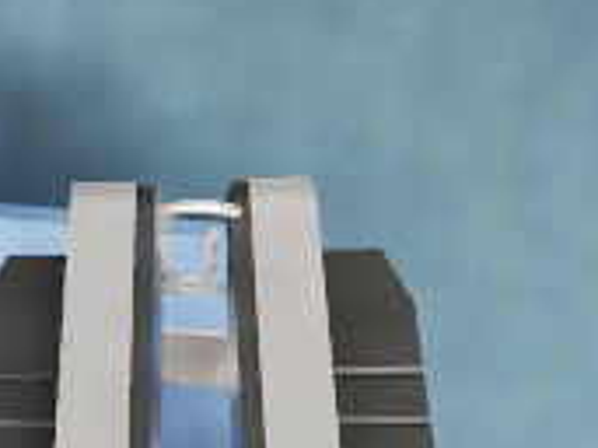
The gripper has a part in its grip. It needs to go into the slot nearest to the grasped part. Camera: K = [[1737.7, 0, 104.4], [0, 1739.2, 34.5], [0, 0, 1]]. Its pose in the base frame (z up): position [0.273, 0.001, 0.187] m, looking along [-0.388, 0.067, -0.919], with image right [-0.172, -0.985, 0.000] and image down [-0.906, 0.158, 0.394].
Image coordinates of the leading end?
(193, 290)
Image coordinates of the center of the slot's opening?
(175, 355)
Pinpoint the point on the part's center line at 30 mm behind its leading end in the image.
(194, 205)
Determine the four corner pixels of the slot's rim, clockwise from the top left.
(115, 326), (237, 337), (236, 383), (112, 372)
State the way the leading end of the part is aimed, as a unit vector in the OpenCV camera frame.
[0.05, 0.35, 0.94]
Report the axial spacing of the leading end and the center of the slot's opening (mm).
10.8 mm
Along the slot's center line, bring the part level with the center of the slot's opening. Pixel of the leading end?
(180, 339)
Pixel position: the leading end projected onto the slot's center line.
(188, 307)
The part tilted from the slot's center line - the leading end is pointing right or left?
Right
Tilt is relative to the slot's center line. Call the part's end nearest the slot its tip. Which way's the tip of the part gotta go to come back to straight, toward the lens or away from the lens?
Toward
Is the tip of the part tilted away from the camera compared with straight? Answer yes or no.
yes
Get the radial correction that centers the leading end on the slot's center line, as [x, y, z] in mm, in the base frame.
[-0.8, 0.7, 1.4]
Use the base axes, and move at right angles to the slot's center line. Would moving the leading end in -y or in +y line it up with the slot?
+y
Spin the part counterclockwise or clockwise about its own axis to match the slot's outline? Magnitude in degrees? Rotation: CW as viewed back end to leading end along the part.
Clockwise, 2.6 degrees
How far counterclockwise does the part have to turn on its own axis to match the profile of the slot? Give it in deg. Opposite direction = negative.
-2.6
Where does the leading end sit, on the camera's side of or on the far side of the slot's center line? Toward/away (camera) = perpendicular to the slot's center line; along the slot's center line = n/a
Far side
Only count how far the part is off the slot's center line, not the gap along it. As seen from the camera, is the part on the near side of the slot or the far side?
far
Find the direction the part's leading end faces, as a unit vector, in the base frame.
[-0.69, 0.07, -0.72]
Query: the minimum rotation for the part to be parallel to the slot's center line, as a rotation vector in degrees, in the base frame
[7, 12, -5]
